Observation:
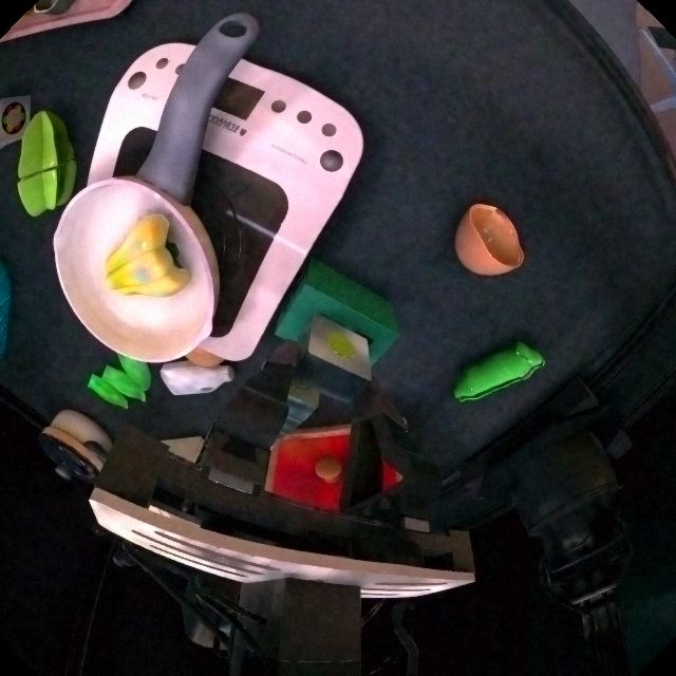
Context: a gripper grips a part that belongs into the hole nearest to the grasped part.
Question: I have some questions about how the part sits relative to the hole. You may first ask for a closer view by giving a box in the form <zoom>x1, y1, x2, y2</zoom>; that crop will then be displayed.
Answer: <zoom>260, 260, 420, 420</zoom>
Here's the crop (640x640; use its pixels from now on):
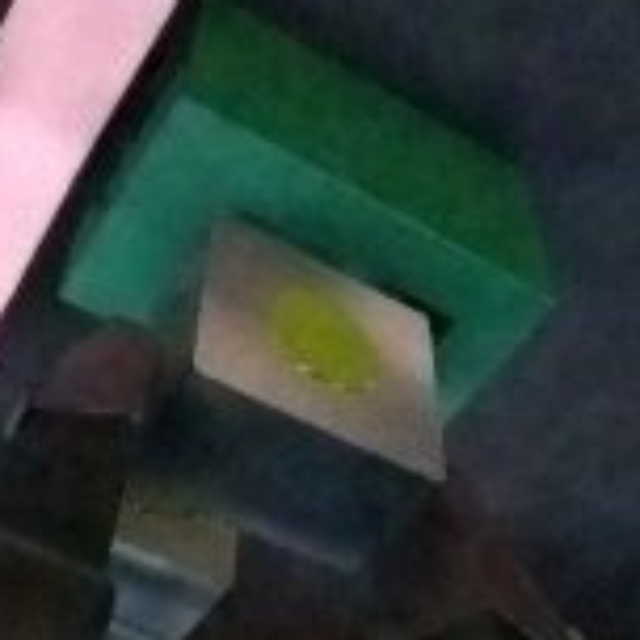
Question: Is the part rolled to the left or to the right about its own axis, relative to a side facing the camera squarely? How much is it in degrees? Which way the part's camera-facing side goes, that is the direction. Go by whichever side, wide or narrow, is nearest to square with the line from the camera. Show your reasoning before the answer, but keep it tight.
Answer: Across its leading end, its midline runs from (180, 260) to (390, 363)
Square to the camera, that would run from (166, 308) to (410, 318)
So it's rolled about 29° to the right
Answer: 29° right
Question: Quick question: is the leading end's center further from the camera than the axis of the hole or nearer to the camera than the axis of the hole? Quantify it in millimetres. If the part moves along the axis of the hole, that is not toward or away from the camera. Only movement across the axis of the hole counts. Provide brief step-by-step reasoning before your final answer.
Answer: Leading end at (288, 313), hole at (313, 317)
Gap along the axis ≈ 2.7 mm
Pushed straight in, it lands at (289, 302)
Its miss has a component of 13.5 px nearer to the camera
Scale that way ≈ 5.16 px/mm
Offset = 13.5 / 5.16 = 2.6 mm
Answer: 2.6 mm nearer
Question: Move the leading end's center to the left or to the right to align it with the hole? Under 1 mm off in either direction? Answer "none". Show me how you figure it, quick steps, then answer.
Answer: Leading end at (288, 313), hole at (313, 317)
Gap along the axis ≈ 2.7 mm
Pushed straight in, it lands at (289, 302)
Its miss has a component of 25.1 px to the left
Scale that way ≈ 6.39 px/mm
Offset = 25.1 / 6.39 = 3.9 mm
Answer: Right
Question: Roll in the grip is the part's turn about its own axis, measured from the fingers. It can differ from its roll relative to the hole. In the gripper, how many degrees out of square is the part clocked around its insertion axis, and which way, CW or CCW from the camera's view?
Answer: 2° CCW
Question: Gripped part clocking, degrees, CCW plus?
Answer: +2°
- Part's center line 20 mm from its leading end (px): (284, 397)
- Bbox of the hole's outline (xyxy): [169, 206, 457, 415]
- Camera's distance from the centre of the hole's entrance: 19.5 cm
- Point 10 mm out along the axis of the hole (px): (312, 356)
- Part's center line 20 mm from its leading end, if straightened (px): (284, 397)
